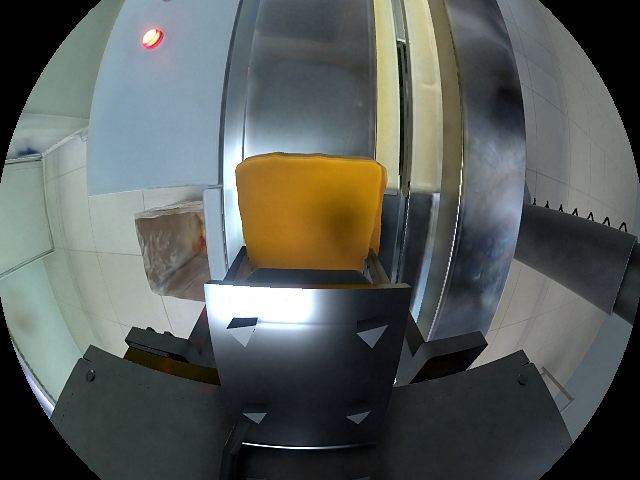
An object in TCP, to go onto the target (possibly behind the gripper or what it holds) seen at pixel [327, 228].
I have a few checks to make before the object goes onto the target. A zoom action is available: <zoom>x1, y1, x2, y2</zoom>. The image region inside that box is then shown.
<zoom>180, 100, 430, 350</zoom>
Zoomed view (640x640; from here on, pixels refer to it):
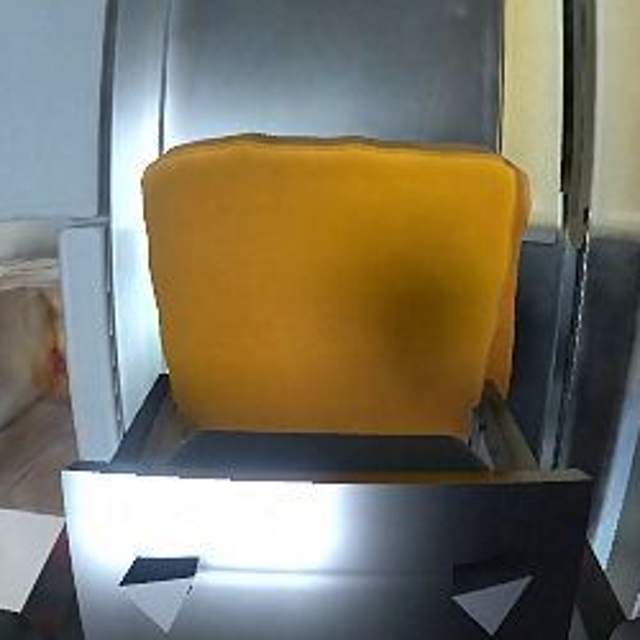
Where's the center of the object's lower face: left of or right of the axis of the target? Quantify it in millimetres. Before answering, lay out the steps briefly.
Leading end at (325, 323), target at (376, 328)
Gap along the axis ≈ 20.8 mm
Pushed straight on, it lands at (327, 305)
Its miss has a component of 49.2 px left
Scale that way ≈ 3.94 px/mm
Offset = 49.2 / 3.94 = 12.5 mm
Answer: left, 12.5 mm
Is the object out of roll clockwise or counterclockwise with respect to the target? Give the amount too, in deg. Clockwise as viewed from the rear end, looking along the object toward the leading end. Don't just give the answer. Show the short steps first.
Across its leading end, its midline runs from (172, 318) to (477, 329)
Matched to the target, that would run from (172, 315) to (477, 332)
So it's rolled about 1° counterclockwise
Answer: counterclockwise, 1°
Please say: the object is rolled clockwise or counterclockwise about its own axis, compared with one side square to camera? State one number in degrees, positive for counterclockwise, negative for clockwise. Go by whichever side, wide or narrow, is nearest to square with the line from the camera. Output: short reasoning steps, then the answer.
Across its leading end, its midline runs from (172, 318) to (477, 329)
Square to the camera, that would run from (172, 319) to (477, 328)
So it's rolled about 0°
Answer: 0
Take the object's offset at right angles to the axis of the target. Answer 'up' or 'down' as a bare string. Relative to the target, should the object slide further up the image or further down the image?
down
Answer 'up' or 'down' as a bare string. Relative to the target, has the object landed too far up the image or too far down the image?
up
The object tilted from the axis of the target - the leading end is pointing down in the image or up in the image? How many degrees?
up, 15°
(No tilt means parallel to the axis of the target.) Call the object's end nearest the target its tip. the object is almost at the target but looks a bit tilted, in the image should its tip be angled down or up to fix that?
its tip should be angled down.
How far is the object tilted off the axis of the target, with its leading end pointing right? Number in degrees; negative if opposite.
0
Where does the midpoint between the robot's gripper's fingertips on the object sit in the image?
(326, 400)
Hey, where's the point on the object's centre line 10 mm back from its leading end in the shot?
(324, 345)
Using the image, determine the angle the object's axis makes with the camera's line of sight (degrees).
27°
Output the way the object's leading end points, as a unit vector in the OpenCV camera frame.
[-0.04, -0.51, 0.86]
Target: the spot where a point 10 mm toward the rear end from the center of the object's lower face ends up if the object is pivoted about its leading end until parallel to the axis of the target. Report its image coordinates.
(324, 334)
